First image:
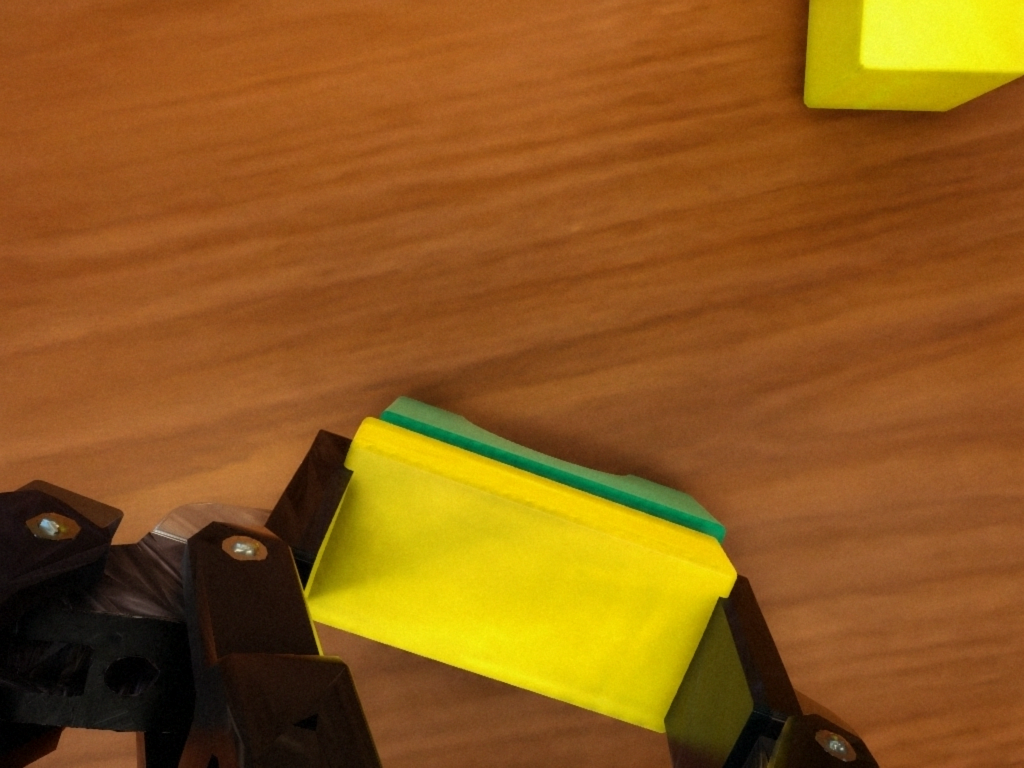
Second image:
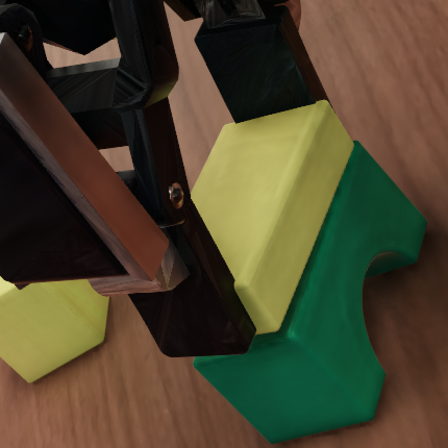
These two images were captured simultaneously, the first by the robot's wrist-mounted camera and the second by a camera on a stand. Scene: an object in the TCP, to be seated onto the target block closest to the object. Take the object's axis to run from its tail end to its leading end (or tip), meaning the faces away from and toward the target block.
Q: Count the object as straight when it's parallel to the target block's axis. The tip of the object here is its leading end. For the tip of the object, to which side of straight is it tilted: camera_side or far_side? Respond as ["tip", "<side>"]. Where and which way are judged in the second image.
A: ["tip", "far_side"]

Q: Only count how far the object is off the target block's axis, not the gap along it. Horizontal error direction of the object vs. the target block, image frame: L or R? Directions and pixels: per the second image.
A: L

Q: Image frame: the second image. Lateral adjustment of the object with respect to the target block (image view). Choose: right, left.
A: Right

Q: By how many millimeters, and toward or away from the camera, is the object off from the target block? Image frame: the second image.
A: 2 mm toward the camera.

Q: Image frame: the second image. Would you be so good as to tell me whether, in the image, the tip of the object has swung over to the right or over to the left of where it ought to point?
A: It has swung 8° over to the left.

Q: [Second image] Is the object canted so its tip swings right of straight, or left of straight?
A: Left

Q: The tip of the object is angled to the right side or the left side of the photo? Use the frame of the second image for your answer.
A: It is angled to the left side.
